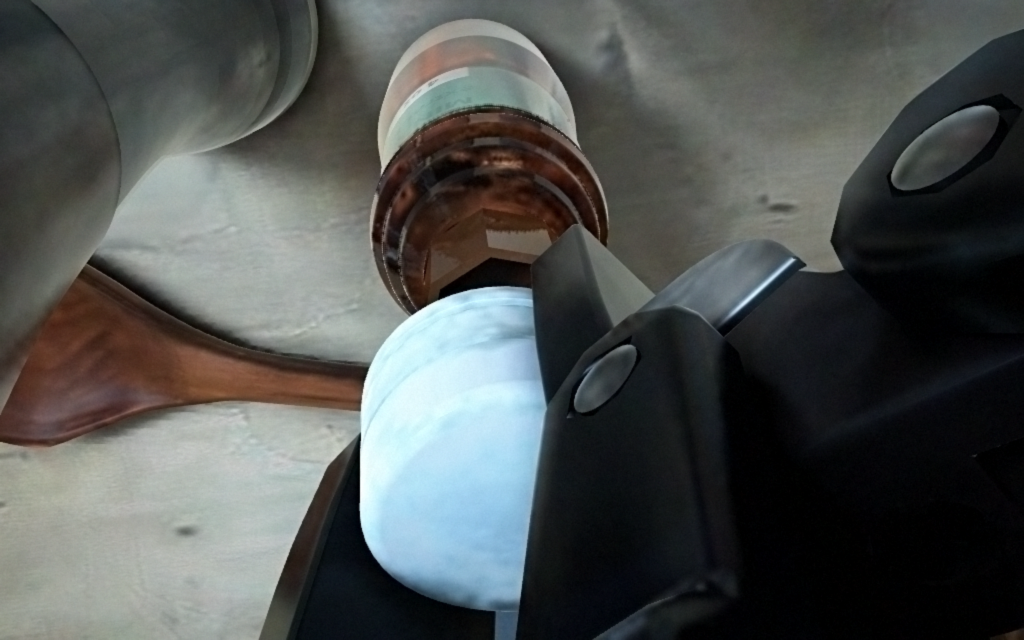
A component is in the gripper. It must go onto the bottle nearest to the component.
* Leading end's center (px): (496, 401)
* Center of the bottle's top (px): (505, 327)
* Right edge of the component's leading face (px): (626, 380)
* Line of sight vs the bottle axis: 28 deg
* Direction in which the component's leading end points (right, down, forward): [-0.12, -0.46, 0.88]
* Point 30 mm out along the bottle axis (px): (525, 454)
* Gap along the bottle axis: 24.0 mm
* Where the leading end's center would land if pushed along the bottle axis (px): (485, 308)
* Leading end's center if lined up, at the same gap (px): (520, 423)
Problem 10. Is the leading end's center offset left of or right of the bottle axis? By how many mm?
2.3 mm left
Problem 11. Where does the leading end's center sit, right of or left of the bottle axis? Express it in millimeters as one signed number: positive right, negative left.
-2.3
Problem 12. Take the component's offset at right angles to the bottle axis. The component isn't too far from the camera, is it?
No, it isn't.
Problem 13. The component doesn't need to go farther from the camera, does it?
Yes, it does.
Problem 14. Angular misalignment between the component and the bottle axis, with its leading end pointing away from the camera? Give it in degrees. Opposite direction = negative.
-1
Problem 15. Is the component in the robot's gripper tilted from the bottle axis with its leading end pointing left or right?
Left
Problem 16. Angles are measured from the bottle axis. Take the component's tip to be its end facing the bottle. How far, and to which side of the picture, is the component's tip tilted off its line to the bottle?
2° to the left
